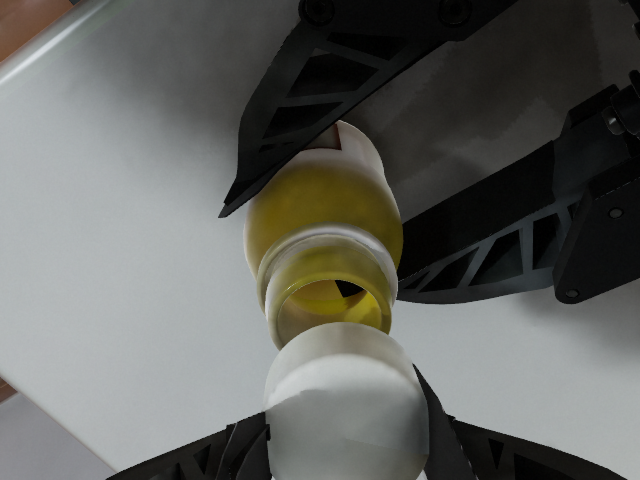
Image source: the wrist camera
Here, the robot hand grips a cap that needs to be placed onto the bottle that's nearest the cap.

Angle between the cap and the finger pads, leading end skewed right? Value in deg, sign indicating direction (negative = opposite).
0

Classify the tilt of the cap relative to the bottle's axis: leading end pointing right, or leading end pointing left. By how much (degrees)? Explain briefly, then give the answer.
Leading end at (342, 394)
10 mm back along its center line: (344, 419)
If it were straight, that would be at (346, 432)
The difference has a component of 0.2 px left
At about 5.36 px/mm, that's 0.2 / 5.36 = 0.0 mm
Its tail end leans asin(0.0 / 10) = 0° that way
Answer: 0°

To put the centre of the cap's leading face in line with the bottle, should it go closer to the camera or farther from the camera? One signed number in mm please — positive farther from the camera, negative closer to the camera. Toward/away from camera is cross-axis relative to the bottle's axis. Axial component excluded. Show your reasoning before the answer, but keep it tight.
Leading end at (342, 394), bottle at (333, 328)
Gap along the axis ≈ 8.9 mm
Pushed straight on, it lands at (339, 365)
Its miss has a component of 37.3 px farther from the camera
Scale that way ≈ 3.76 px/mm
Offset = 37.3 / 3.76 = 9.9 mm
Answer: -9.9

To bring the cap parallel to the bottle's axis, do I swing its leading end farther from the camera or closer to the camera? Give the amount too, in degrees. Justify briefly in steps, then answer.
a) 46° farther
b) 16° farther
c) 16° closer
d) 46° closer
Leading end at (342, 394)
10 mm back along its center line: (344, 419)
If it were straight, that would be at (346, 432)
The difference has a component of 10.9 px closer to the camera
At about 3.92 px/mm, that's 10.9 / 3.92 = 2.8 mm
Its tail end leans asin(2.8 / 10) = 16° that way, so its leading end points farther from the camera
Answer: c

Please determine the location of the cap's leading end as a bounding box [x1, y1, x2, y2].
[265, 321, 420, 464]

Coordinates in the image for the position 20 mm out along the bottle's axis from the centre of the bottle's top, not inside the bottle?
(339, 396)

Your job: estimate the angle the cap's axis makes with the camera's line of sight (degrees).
27°

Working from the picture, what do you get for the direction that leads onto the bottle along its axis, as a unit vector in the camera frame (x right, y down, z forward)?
[-0.03, -0.48, 0.88]

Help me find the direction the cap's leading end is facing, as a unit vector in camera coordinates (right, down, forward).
[-0.01, -0.21, 0.98]

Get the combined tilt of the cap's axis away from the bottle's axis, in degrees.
16°
